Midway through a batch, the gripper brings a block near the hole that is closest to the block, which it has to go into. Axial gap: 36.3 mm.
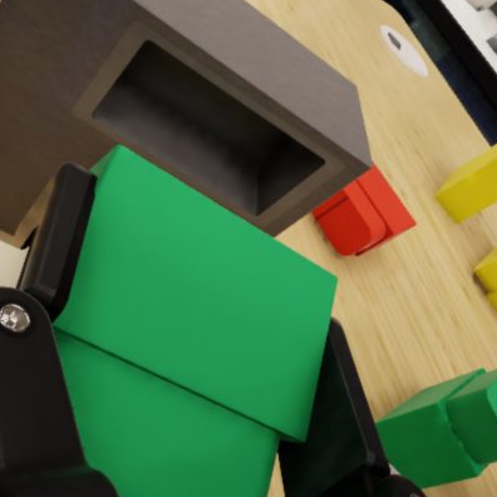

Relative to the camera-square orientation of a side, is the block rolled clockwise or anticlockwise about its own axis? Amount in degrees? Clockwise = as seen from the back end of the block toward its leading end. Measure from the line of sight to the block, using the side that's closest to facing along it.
Clockwise, 25°
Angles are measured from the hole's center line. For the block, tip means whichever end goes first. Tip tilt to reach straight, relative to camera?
17° away from the camera.
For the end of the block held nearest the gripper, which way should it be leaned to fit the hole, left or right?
right
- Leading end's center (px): [202, 230]
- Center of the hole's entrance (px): [208, 139]
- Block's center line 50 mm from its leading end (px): [126, 447]
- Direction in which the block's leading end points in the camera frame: [0.32, -0.81, 0.49]
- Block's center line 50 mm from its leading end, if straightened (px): [173, 443]
